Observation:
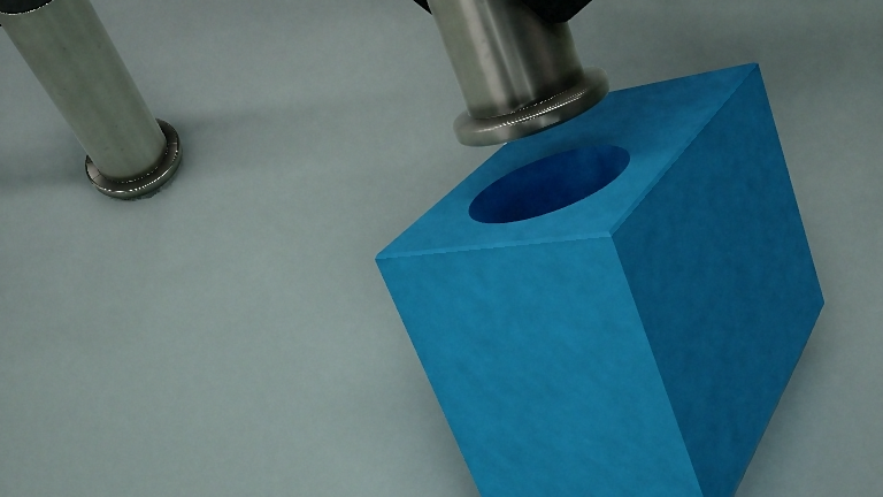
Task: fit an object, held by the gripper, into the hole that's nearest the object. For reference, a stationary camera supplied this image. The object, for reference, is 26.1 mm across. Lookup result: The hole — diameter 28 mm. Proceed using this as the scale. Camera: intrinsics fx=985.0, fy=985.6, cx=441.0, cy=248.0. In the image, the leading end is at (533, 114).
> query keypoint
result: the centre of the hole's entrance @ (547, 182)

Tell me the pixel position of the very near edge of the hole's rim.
(557, 210)
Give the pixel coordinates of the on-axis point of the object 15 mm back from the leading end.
(502, 26)
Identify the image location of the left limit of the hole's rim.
(468, 212)
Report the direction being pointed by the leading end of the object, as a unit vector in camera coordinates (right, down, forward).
[0.35, 0.88, 0.32]
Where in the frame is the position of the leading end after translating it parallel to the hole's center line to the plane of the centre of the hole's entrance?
(556, 177)
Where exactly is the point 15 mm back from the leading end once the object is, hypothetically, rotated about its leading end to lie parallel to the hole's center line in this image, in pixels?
(501, 27)
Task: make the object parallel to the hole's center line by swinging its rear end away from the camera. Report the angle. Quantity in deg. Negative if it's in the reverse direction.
-1
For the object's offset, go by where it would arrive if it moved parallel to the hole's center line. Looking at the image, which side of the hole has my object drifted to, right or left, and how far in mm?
Right, 2 mm
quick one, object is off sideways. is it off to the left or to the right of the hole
to the right
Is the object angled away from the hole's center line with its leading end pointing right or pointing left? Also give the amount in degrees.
left, 1°
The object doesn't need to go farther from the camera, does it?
No, it doesn't.
